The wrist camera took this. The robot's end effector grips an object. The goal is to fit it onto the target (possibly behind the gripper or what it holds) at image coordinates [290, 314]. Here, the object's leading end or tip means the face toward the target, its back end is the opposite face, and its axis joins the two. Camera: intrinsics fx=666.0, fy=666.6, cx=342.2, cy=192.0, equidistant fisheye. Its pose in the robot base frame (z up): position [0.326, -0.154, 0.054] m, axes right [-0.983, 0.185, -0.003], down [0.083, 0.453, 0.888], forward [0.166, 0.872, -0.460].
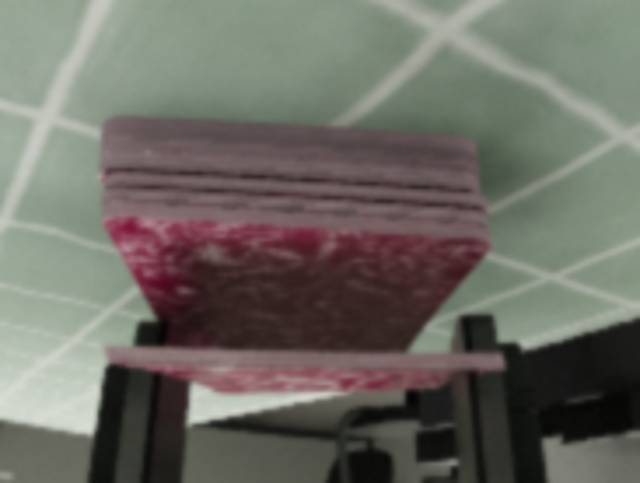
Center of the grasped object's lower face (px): [316, 367]
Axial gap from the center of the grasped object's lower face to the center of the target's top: 9.8 mm
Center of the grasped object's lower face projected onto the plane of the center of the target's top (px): [316, 320]

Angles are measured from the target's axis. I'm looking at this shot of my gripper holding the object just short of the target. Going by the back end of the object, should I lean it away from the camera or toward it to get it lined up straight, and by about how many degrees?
Toward the camera, 8°

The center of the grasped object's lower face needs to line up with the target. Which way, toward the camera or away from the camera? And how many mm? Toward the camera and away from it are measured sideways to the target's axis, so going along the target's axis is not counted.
Unclear from this view: probably between 5.0 mm toward and 5.0 mm away. A closer look or another angle would help.

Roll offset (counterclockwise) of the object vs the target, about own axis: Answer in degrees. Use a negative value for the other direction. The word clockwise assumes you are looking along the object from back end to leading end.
7

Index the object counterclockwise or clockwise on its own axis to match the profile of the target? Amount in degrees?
7° clockwise

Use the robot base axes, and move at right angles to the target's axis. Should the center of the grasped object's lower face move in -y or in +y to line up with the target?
-y

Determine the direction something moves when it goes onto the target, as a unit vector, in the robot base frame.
[0.00, 0.00, -1.00]

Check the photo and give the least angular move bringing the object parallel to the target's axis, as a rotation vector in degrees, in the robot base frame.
[8, -1, 0]

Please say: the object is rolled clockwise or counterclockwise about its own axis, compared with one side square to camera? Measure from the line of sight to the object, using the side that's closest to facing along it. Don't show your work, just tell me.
Counterclockwise
